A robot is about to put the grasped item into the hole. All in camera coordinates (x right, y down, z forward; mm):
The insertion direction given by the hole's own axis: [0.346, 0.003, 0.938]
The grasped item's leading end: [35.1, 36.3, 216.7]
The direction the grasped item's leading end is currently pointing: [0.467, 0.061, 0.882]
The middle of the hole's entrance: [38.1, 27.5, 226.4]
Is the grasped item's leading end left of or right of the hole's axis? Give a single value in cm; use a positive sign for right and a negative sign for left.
0.1
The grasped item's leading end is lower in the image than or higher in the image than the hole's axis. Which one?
lower
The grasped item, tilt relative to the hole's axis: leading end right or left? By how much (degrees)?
8° right
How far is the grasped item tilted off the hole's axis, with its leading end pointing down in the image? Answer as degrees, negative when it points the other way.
3
